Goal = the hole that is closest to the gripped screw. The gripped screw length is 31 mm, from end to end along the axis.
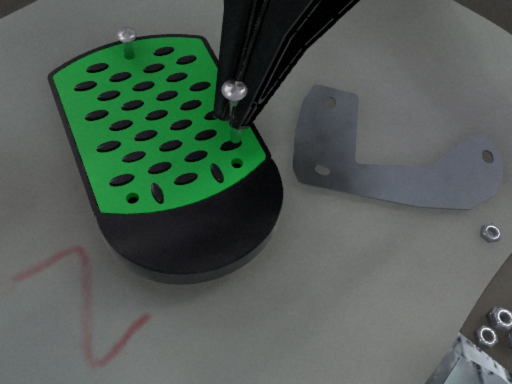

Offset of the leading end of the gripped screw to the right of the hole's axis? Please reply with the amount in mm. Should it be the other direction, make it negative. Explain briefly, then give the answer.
Bottom at (235, 138), hole at (237, 163)
Gap along the axis ≈ 4.5 mm
Pushed straight in, it lands at (235, 146)
Its miss has a component of 3.7 px to the left
Scale that way ≈ 2.76 px/mm
Offset = 3.7 / 2.76 = 1.3 mm
Answer: -1.3
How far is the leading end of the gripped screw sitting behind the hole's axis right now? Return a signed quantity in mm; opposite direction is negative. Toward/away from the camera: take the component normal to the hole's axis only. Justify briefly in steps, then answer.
Bottom at (235, 138), hole at (237, 163)
Gap along the axis ≈ 4.5 mm
Pushed straight in, it lands at (235, 146)
Its miss has a component of 16.7 px away from the viewer
Scale that way ≈ 2.27 px/mm
Offset = 16.7 / 2.27 = 7.4 mm
Answer: 7.4
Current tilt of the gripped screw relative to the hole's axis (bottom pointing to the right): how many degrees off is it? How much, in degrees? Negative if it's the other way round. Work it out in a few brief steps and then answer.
Bottom at (235, 138)
30 mm back along its center line: (234, 88)
If it were straight, that would be at (241, 80)
The difference has a component of 5.8 px to the left
At about 3.28 px/mm, that's 5.8 / 3.28 = 1.8 mm
Its top leans asin(1.8 / 30) = 3° that way, so its bottom points to the right
Answer: 3
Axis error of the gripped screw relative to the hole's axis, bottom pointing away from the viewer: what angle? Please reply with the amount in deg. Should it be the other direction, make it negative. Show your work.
Bottom at (235, 138)
30 mm back along its center line: (234, 88)
If it were straight, that would be at (241, 80)
The difference has a component of 8.5 px toward the viewer
At about 2.45 px/mm, that's 8.5 / 2.45 = 3.5 mm
Its top leans asin(3.5 / 30) = 7° that way, so its bottom points away from the viewer
Answer: 7
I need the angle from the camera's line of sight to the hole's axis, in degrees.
34°
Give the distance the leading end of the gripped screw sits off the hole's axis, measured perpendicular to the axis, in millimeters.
7.5 mm
